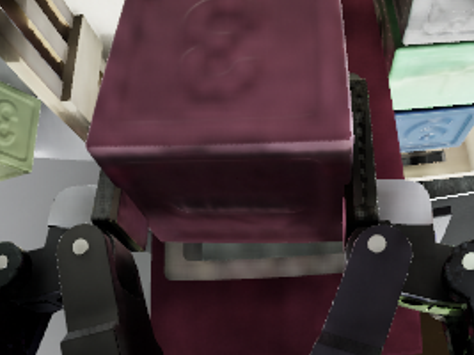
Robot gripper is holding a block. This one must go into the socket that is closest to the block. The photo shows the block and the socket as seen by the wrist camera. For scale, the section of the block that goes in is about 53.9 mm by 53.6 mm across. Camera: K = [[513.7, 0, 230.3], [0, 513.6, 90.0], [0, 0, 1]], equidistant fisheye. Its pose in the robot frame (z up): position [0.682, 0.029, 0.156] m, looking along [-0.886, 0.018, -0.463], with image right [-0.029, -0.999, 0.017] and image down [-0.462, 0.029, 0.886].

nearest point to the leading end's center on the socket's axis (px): (265, 159)
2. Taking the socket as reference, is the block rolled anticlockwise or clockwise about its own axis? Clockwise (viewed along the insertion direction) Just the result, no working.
clockwise
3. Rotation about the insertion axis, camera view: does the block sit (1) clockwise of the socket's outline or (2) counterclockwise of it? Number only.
1
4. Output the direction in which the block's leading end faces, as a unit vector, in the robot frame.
[-0.98, -0.14, 0.16]
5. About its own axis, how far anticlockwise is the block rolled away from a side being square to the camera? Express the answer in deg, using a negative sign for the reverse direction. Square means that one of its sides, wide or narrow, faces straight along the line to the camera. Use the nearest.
-16
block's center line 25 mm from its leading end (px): (242, 116)
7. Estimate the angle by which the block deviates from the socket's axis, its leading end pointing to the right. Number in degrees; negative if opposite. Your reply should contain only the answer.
0
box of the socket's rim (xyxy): [183, 89, 362, 261]
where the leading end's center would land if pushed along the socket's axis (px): (258, 174)
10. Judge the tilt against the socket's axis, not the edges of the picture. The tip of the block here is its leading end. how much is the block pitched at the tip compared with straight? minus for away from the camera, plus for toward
+10°
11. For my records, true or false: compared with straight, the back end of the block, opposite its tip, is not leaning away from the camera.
False
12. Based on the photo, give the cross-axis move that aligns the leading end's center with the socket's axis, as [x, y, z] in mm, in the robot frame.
[0.3, -3.3, -0.5]
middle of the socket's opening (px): (268, 172)
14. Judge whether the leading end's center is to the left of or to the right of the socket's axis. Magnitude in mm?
3.3 mm left
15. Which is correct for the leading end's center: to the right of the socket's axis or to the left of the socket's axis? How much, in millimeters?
3.3 mm left
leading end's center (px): (254, 161)
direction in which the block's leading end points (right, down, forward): [0.17, 0.59, 0.79]
